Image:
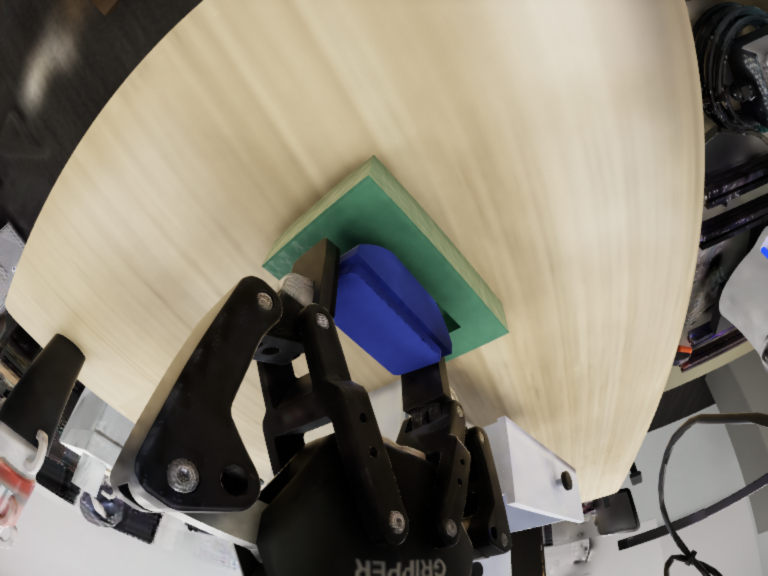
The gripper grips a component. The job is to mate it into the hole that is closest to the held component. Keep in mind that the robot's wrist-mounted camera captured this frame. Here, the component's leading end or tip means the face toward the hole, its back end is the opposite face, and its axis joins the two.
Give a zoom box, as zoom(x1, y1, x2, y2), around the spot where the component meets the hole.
zoom(180, 170, 450, 440)
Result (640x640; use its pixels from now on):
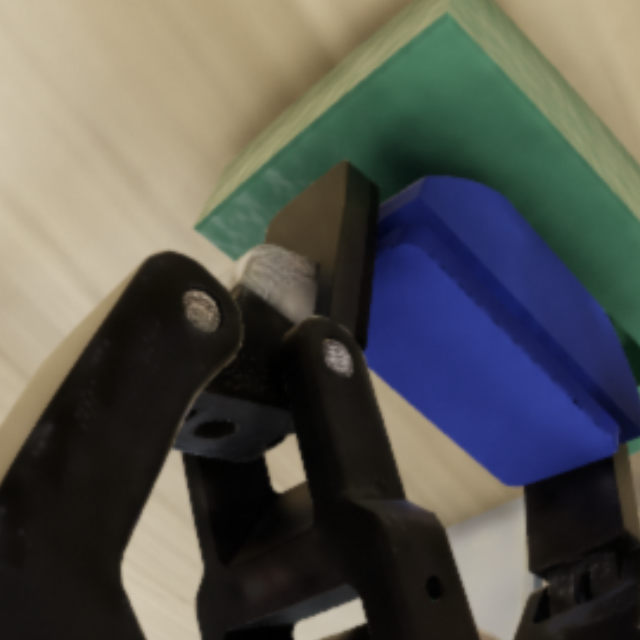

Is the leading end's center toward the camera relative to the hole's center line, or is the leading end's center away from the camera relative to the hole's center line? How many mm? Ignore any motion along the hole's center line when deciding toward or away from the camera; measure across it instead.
Toward, 12.9 mm

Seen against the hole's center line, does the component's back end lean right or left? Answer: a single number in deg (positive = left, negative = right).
5

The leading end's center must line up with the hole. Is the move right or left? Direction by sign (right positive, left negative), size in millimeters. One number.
6.1

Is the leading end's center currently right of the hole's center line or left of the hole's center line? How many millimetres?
Left, 6.1 mm

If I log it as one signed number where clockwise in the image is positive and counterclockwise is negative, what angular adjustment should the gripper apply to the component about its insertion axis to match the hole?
-2°

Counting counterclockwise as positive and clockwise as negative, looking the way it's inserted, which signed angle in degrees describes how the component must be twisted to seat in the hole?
2°

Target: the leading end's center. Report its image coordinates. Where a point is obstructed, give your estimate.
(488, 289)

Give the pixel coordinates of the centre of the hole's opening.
(516, 322)

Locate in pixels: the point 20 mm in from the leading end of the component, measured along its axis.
(471, 365)

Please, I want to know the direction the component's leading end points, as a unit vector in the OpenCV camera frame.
[0.15, -0.65, 0.74]

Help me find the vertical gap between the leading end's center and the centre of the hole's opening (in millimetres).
4.8 mm

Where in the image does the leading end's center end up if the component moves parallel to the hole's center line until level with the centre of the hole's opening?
(489, 273)

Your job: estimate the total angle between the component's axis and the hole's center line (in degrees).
5°
